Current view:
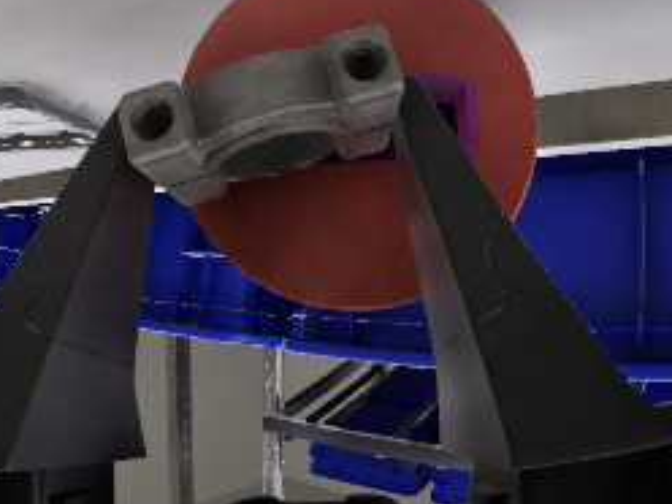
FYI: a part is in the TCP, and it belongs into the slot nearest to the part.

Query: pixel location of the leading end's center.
(277, 152)

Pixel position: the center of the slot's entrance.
(352, 120)

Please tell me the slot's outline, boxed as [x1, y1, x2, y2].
[239, 75, 470, 165]

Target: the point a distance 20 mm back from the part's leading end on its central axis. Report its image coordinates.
(267, 124)

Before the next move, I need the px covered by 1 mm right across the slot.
4.4

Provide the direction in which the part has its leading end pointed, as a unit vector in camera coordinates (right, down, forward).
[0.08, 0.22, 0.97]

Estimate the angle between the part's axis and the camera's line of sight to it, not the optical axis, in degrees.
16

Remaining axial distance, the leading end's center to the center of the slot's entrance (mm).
Can't tell exactly when looking along the axis: about 0 to 9 mm. A side view would help.

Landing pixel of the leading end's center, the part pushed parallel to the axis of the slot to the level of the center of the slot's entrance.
(279, 153)

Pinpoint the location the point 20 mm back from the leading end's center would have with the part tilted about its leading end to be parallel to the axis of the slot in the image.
(257, 135)

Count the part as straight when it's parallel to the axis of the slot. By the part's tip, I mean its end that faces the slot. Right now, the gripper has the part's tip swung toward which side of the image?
Left

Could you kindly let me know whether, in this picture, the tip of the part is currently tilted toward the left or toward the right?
The tip is tilted toward the left.

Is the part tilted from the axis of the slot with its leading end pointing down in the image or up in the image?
down

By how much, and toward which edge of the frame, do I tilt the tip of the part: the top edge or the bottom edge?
6° toward the top edge

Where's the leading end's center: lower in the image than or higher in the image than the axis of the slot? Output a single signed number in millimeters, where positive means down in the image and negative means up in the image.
7

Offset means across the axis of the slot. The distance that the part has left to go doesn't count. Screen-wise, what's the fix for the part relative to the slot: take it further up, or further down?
Take it further up on the screen.

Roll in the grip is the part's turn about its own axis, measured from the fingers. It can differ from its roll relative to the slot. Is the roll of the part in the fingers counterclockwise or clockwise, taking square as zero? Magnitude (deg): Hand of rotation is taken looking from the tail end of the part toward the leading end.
13 deg counterclockwise

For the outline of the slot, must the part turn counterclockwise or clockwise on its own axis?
clockwise

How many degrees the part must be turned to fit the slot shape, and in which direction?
15° clockwise

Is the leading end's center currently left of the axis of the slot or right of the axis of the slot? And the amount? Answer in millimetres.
17 mm left

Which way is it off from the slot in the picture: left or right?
Left

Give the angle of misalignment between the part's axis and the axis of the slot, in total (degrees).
8

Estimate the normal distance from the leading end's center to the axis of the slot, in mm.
18
